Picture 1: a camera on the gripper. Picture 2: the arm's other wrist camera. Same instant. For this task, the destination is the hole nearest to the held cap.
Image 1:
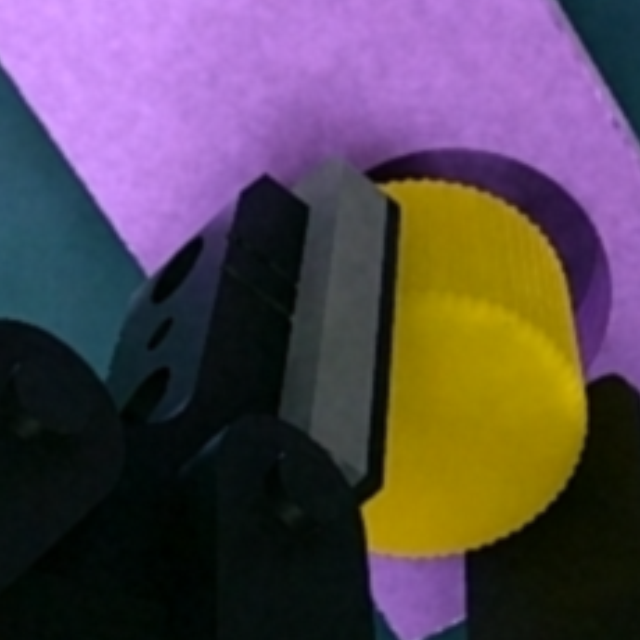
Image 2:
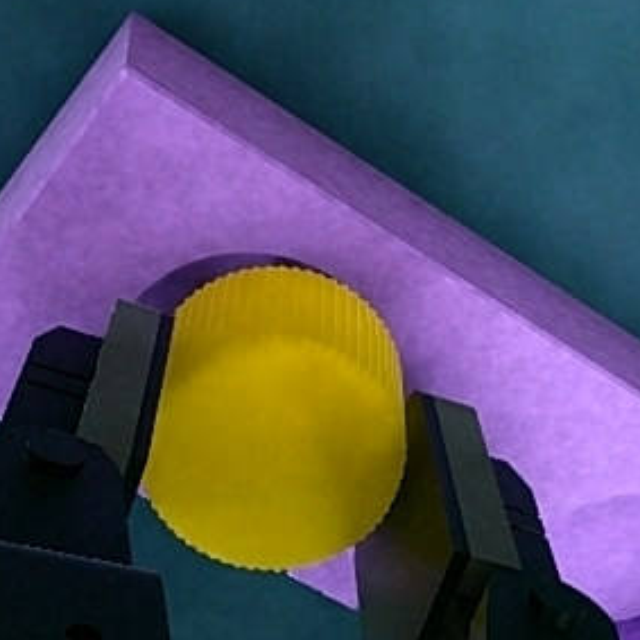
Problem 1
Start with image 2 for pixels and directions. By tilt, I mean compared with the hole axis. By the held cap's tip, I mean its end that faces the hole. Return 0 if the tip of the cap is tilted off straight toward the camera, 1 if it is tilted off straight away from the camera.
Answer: 1

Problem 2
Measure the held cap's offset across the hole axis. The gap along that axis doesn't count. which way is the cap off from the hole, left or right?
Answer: right

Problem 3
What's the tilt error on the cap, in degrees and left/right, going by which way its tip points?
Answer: 3° right

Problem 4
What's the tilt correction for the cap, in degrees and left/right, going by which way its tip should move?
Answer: 3° left

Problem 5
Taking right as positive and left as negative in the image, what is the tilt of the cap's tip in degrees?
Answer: 3°
